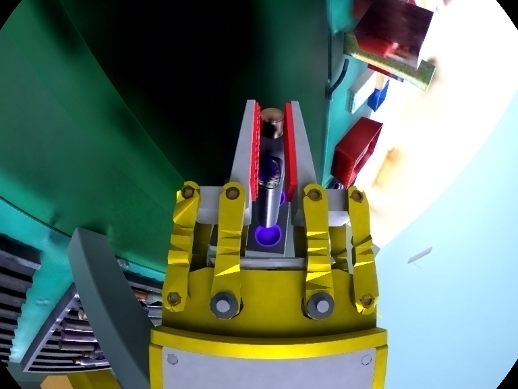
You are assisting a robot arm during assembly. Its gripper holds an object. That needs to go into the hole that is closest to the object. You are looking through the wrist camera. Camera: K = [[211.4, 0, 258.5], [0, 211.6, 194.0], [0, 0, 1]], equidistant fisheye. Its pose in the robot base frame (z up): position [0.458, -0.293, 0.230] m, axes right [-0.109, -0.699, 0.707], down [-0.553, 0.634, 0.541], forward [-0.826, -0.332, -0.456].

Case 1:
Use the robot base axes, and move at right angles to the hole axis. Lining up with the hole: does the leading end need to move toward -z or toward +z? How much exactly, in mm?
+z, 4.7 mm
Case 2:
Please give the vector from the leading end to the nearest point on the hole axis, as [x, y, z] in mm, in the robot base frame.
[0.0, 5.4, 4.7]
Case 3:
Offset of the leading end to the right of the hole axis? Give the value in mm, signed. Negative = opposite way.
1.4
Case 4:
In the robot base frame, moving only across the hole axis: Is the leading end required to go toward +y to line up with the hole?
yes
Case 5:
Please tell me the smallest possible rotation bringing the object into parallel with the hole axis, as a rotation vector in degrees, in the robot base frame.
[0, 5, 4]
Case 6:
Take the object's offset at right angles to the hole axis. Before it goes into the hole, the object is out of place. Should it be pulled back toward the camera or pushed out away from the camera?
Pulled back
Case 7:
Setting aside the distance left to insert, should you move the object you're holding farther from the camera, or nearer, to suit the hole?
Nearer
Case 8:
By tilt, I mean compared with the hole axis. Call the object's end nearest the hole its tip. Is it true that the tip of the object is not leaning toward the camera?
Yes
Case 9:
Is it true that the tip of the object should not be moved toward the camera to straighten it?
No
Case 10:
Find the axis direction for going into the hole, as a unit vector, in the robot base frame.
[-1.00, 0.00, 0.00]
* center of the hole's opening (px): (268, 234)
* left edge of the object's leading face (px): (255, 220)
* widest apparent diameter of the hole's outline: 24 px
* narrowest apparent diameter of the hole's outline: 22 px
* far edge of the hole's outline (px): (266, 223)
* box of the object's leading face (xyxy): [255, 209, 277, 228]
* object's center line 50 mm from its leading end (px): (267, 196)
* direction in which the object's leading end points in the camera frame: [0.00, 0.54, 0.84]
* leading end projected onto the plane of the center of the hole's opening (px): (268, 229)
